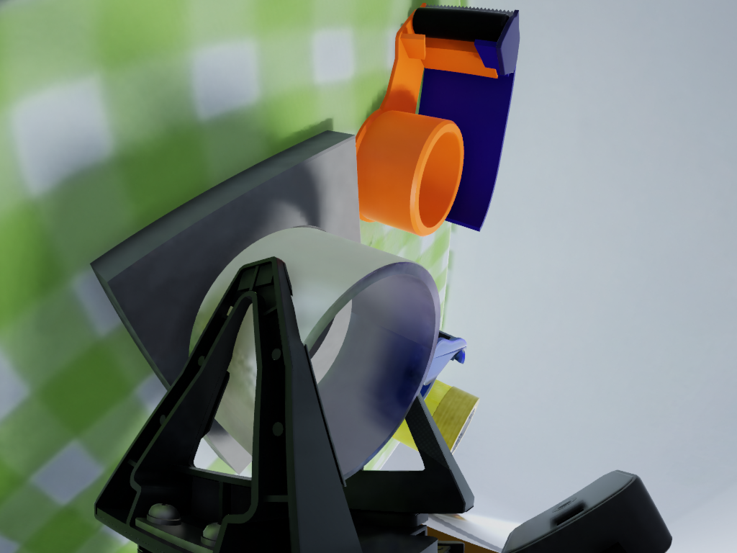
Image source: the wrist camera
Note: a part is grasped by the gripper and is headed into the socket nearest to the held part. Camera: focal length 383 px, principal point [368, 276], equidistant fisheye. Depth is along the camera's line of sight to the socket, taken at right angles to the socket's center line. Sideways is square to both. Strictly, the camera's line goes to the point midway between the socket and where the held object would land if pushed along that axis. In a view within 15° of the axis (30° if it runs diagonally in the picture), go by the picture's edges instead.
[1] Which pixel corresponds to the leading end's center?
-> [286, 334]
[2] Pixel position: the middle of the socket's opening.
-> [288, 314]
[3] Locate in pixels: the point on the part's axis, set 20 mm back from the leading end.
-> [322, 357]
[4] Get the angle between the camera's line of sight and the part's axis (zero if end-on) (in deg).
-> 48
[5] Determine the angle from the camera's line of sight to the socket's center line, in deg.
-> 55
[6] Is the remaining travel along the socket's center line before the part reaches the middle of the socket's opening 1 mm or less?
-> No
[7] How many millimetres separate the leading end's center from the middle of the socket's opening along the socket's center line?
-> 24.0 mm
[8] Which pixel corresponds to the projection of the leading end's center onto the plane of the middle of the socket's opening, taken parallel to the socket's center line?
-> [245, 310]
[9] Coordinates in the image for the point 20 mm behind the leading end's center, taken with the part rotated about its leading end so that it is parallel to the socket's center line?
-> [326, 357]
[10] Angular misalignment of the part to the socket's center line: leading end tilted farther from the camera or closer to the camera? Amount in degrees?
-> 8 degrees farther
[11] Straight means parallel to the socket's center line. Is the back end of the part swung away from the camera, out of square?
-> No
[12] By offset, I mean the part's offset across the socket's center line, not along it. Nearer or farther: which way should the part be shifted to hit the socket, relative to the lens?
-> Farther
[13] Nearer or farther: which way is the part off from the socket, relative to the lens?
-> Nearer
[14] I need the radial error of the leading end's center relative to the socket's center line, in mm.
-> 29.9
